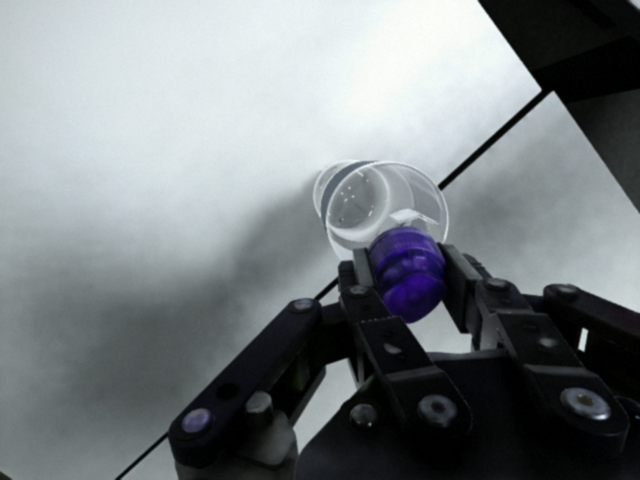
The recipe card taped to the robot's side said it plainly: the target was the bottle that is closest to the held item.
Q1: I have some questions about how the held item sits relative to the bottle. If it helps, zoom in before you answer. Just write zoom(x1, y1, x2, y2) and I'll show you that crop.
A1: zoom(340, 140, 510, 310)
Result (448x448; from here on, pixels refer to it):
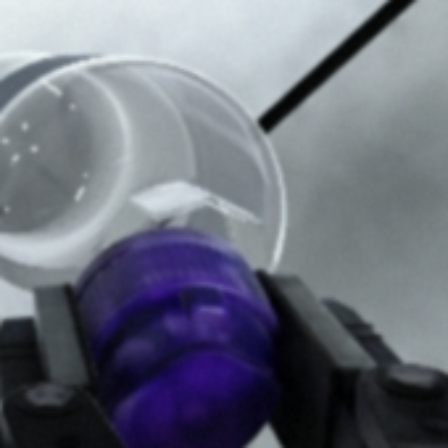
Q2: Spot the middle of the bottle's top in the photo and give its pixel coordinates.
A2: [202, 272]
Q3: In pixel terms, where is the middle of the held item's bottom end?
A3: [162, 311]
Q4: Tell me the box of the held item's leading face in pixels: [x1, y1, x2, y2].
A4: [67, 226, 258, 389]
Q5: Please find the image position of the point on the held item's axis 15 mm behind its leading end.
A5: [180, 364]
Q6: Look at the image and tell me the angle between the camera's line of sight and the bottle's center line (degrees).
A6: 23°
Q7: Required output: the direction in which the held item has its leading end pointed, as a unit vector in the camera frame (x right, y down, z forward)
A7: [0.01, -0.49, 0.87]
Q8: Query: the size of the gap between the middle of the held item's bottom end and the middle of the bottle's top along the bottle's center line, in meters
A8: 0.0070 m
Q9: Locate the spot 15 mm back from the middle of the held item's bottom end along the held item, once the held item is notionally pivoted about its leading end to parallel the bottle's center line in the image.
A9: [190, 337]
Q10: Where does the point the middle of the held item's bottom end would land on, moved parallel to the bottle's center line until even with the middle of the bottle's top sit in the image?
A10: [150, 301]
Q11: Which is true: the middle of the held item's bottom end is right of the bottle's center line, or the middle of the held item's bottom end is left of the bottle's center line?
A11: Left
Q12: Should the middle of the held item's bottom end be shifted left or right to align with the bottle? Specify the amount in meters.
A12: Right, 0.0089 m
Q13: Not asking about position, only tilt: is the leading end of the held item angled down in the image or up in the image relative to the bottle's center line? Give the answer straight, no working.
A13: Up
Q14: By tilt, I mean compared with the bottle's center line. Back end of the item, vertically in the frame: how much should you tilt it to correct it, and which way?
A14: 17°, up
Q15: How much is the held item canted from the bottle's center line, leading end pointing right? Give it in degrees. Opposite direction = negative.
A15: 4
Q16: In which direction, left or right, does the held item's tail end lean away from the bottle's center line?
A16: Left
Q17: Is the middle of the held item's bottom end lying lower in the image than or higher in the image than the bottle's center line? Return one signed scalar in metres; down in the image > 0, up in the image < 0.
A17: 0.0049
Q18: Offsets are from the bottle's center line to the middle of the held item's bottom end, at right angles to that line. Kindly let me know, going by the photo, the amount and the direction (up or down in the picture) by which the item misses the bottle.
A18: Down, 4.9 mm
